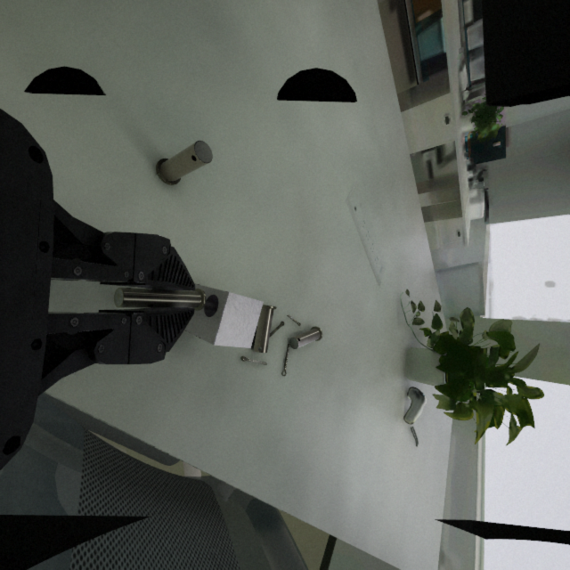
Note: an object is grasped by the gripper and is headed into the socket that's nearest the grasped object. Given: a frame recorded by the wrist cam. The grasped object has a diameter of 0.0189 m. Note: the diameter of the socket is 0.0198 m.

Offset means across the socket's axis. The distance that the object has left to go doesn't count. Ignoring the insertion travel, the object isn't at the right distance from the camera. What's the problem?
It's too far from the camera.
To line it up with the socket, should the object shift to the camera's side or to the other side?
the camera's side
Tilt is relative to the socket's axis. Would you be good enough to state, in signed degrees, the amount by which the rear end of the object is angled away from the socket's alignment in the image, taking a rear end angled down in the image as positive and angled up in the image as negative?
+10°
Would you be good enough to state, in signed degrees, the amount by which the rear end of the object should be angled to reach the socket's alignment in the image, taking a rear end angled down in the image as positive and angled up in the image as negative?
-10°
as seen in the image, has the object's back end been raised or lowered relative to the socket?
it's been lowered.
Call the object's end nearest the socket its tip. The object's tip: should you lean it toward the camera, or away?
toward
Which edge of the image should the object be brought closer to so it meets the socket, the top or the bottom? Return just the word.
bottom
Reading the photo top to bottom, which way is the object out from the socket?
Toward the top
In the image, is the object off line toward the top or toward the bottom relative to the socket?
Toward the top
